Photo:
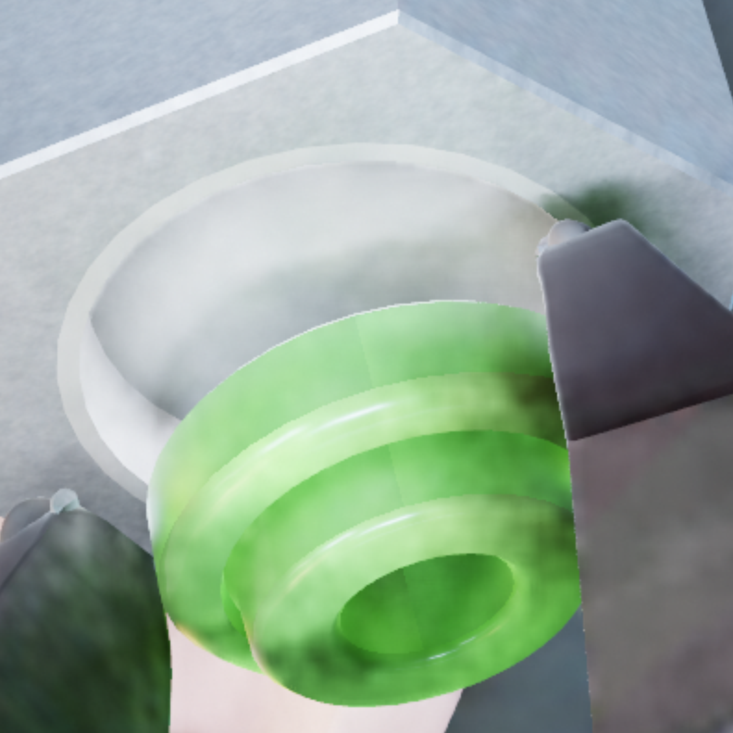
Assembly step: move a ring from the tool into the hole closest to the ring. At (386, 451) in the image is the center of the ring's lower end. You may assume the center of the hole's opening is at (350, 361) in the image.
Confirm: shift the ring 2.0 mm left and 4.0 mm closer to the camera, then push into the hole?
No. Swing the ring's back end 8° left and 5° closer to the camera, pivoting on its leading end. Then make that move, and slide it straight in.
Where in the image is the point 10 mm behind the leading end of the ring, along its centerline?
(418, 573)
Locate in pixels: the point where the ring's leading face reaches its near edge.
(379, 297)
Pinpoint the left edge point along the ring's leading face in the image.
(139, 509)
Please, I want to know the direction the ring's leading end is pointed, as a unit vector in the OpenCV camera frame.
[-0.28, -0.65, 0.71]
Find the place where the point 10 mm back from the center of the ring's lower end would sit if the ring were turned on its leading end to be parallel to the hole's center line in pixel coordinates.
(396, 569)
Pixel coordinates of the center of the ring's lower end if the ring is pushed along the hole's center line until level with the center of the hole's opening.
(381, 395)
